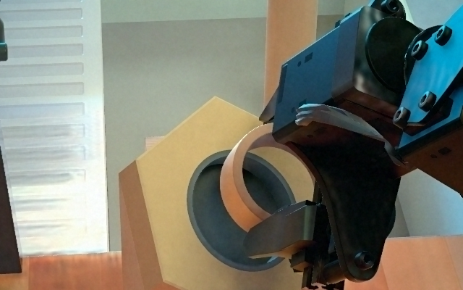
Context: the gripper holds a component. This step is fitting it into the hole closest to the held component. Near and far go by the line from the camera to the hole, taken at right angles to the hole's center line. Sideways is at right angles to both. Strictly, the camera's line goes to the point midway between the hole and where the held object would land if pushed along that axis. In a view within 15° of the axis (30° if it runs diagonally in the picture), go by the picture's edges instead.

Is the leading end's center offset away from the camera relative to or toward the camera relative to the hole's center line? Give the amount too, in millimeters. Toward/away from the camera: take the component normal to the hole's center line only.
Away, 9 mm

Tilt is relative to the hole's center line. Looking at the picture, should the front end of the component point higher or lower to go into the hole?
higher

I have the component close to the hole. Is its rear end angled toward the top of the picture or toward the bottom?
Top

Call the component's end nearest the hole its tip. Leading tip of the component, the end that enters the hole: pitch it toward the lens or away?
Toward the lens

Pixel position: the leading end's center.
(272, 189)

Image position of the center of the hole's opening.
(243, 209)

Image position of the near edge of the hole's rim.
(203, 236)

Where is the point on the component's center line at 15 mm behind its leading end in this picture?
(286, 175)

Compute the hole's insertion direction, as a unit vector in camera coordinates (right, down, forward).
[-0.47, 0.34, 0.81]

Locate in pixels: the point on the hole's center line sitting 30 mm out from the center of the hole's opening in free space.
(285, 183)

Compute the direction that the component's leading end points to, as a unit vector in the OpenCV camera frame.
[-0.31, 0.35, 0.88]

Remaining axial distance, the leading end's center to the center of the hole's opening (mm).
10 mm

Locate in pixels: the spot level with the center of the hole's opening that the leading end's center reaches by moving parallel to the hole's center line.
(259, 197)
